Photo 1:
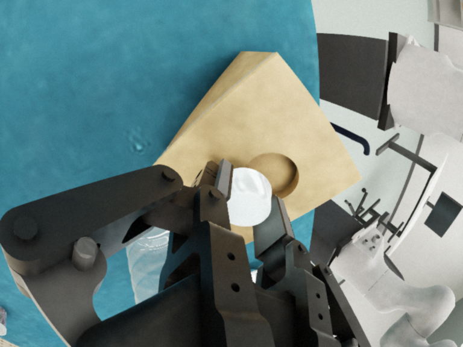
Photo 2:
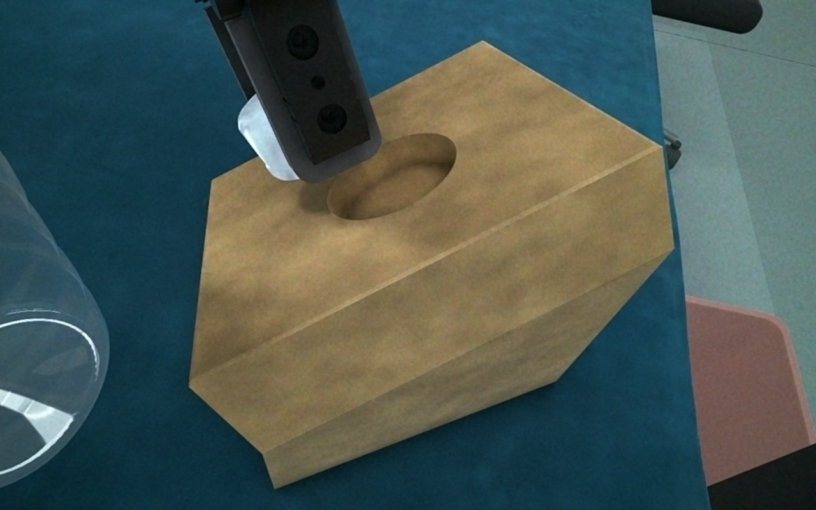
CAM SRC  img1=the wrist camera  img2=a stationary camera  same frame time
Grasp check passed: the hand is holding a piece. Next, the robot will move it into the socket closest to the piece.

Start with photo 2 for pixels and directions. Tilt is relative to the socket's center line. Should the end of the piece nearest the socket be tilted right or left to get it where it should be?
left

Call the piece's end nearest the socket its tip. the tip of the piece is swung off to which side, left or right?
right

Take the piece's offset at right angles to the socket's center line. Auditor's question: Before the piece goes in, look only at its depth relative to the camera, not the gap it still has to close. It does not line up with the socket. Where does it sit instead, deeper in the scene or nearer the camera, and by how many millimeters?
Deeper in the scene, 10.6 mm

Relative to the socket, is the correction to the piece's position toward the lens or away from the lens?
Toward the lens

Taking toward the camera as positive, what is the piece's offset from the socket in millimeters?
-10.6 mm

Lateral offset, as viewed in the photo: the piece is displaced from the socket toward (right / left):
Left

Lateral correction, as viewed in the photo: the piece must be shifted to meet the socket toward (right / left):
Right
